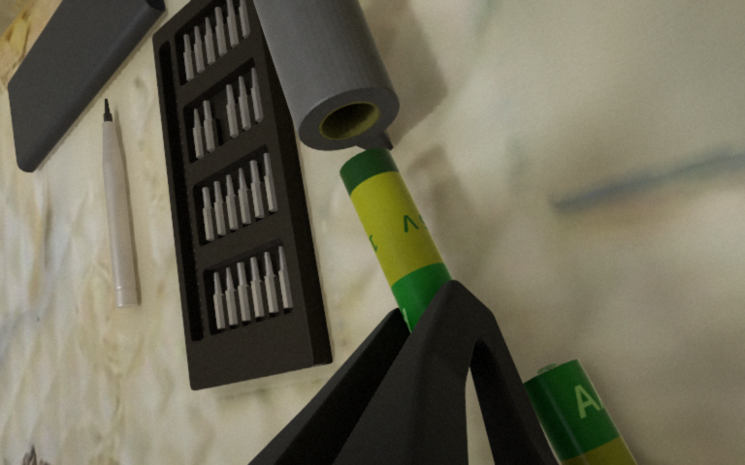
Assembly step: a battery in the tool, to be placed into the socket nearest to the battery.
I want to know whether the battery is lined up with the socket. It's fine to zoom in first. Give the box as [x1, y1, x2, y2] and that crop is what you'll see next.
[190, 50, 480, 340]
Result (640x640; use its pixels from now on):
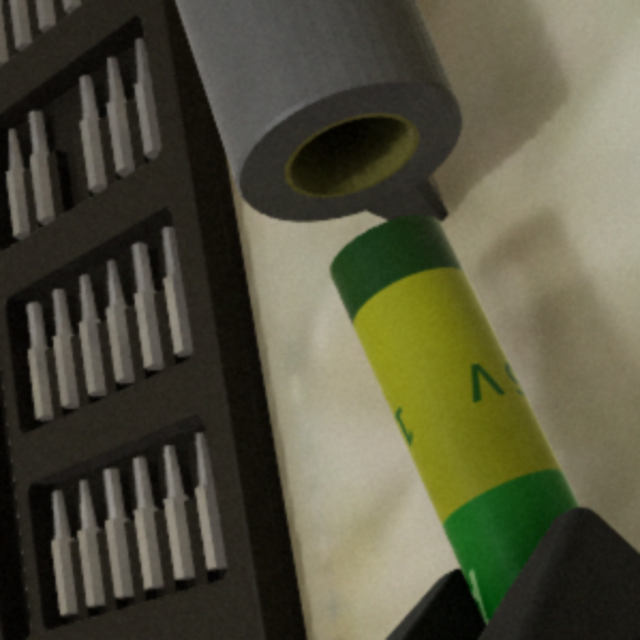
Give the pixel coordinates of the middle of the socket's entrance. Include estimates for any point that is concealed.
(352, 157)
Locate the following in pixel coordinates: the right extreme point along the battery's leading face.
(441, 223)
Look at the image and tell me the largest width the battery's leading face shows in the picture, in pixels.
123
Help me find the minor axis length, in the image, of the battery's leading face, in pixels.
55
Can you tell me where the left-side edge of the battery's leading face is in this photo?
(329, 274)
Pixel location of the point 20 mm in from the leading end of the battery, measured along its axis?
(456, 400)
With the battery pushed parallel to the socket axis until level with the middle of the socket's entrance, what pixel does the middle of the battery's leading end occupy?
(355, 167)
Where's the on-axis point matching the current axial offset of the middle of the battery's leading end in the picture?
(383, 240)
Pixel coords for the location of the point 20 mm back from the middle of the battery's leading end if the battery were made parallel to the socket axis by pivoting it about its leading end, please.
(443, 406)
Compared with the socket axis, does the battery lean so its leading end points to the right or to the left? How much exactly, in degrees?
4° left
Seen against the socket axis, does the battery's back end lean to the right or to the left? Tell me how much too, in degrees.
4° right
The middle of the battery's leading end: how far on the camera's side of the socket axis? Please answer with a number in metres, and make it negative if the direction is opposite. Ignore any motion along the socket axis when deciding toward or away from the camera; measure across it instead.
-0.0023
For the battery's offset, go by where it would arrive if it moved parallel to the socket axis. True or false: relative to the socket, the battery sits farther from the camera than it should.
True
